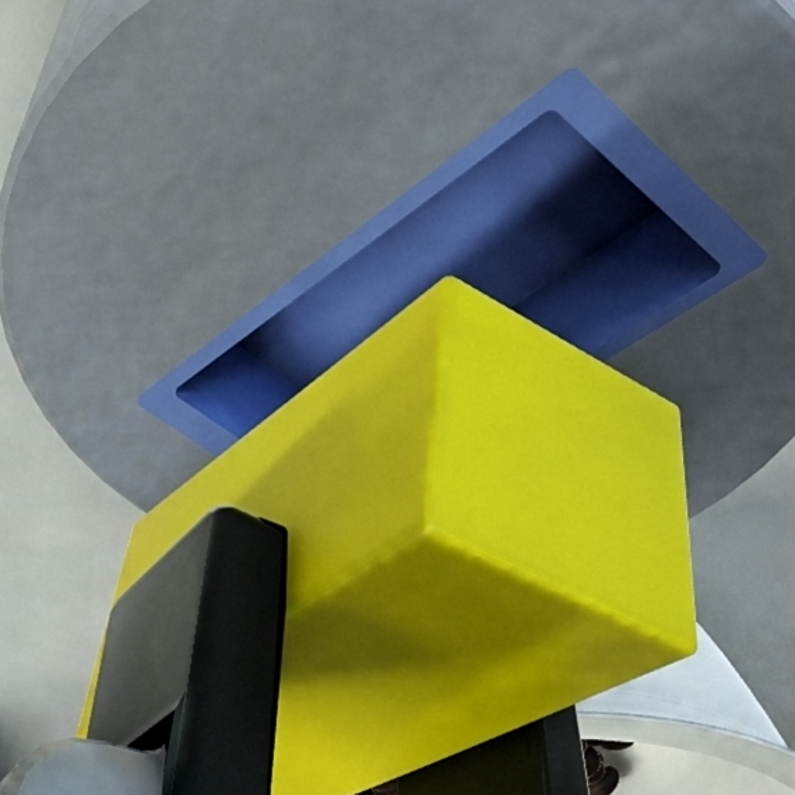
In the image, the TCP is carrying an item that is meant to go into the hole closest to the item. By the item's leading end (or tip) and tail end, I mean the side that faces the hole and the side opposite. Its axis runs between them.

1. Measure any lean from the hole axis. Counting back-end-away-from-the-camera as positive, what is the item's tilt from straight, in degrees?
5.5 degrees

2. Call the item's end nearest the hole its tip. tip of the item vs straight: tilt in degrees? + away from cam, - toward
-5.5°

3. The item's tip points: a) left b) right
b

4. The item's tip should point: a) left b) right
a

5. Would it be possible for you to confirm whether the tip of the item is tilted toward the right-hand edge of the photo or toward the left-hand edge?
It is tilted toward the right-hand edge.

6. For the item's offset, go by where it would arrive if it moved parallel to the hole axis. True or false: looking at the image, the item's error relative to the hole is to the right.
False

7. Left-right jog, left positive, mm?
-7.2 mm

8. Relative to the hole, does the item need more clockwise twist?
Yes.
